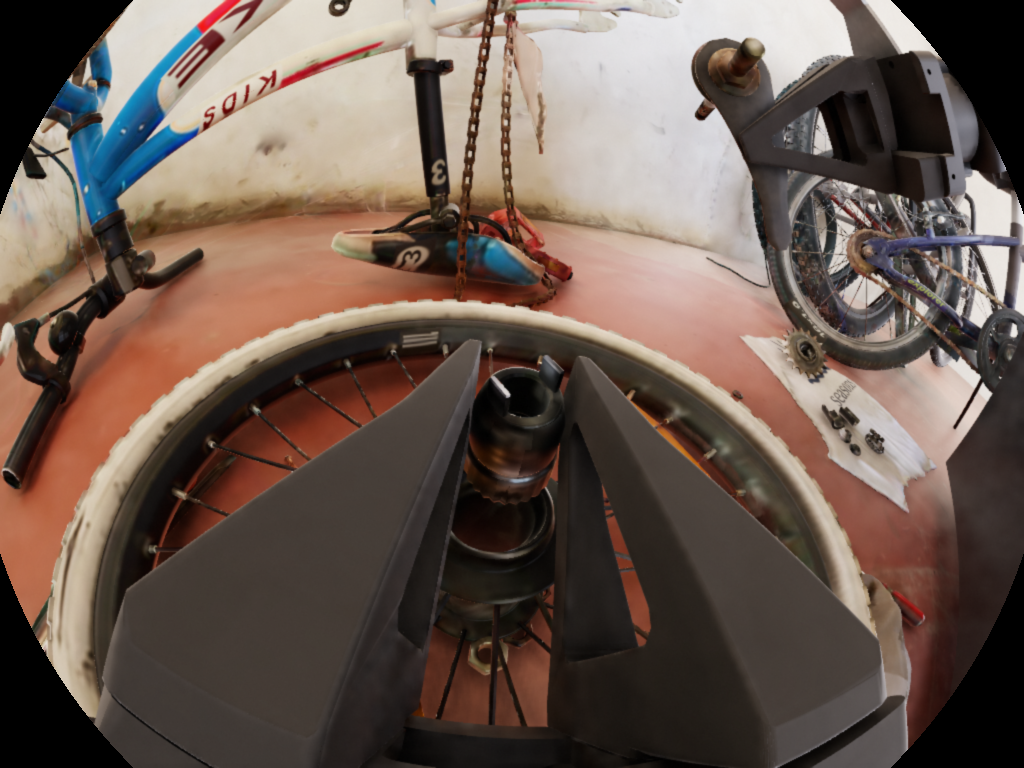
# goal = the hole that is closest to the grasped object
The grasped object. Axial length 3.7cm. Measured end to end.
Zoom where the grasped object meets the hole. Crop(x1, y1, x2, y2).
crop(270, 260, 650, 640)
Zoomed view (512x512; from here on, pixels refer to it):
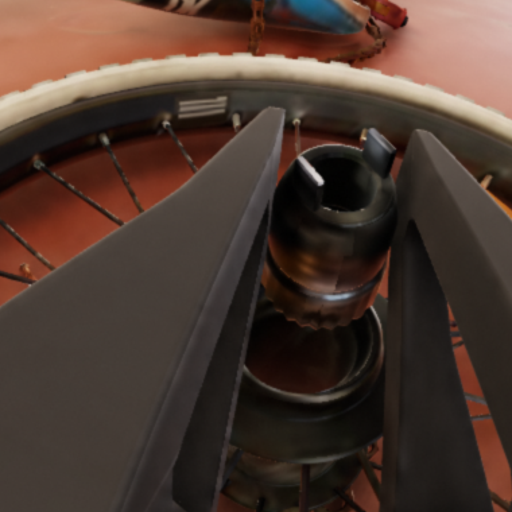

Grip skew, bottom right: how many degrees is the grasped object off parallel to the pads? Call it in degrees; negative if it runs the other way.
0.5

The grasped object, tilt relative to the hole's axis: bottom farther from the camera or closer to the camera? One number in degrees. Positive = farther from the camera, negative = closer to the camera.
9.9

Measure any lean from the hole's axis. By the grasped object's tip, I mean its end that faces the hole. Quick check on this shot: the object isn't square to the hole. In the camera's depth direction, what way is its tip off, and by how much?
Away from the camera, 9.9°

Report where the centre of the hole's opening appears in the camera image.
[301, 327]

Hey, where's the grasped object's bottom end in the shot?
[318, 282]

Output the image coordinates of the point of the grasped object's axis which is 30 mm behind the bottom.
[340, 185]

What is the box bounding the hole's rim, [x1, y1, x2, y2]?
[225, 271, 374, 392]

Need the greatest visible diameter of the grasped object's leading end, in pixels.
112 px

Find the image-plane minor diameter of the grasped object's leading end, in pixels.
95 px

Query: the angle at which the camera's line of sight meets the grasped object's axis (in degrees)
31.2°

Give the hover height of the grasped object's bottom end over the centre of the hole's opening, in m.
0.0167 m

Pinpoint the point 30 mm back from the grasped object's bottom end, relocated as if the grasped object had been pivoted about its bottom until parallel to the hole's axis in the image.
[344, 163]

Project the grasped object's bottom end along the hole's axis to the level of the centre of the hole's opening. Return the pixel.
[308, 328]
